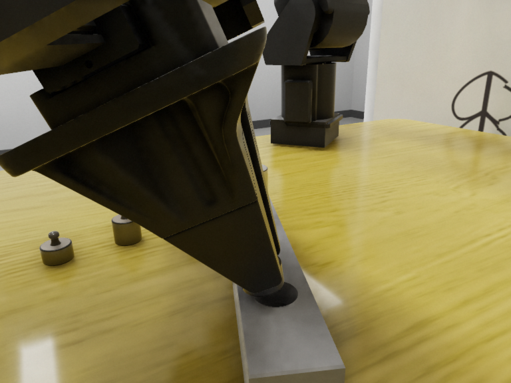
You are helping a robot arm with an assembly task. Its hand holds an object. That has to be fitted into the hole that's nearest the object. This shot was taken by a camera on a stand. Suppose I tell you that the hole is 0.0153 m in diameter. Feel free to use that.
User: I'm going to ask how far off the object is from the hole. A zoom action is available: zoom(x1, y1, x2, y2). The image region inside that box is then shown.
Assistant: zoom(210, 230, 320, 340)
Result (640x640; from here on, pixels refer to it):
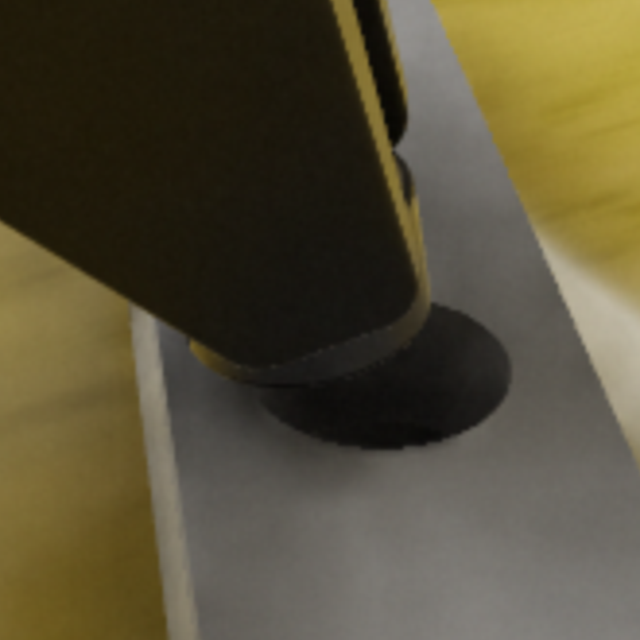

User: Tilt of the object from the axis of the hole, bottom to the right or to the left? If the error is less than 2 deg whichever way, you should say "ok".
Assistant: Right

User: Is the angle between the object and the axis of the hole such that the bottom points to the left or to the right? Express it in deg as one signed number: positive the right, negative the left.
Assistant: 8

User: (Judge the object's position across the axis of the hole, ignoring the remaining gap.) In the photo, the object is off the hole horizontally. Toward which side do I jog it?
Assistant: The right side

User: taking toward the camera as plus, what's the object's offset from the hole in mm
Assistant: -1.4 mm

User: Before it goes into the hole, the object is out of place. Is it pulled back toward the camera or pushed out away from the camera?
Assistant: Pushed out

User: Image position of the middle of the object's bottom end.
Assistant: [309, 316]

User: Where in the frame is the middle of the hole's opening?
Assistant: [379, 368]

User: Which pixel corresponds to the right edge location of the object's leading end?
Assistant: [432, 302]

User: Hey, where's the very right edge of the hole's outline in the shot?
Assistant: [511, 368]

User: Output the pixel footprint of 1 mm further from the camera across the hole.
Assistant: 10.0

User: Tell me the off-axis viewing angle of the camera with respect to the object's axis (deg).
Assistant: 56 deg

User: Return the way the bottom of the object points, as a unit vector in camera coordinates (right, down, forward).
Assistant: [0.15, 0.92, 0.36]

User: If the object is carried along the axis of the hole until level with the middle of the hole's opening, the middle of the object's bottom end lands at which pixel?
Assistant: [309, 353]

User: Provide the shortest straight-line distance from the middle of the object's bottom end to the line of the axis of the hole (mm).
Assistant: 4.4 mm
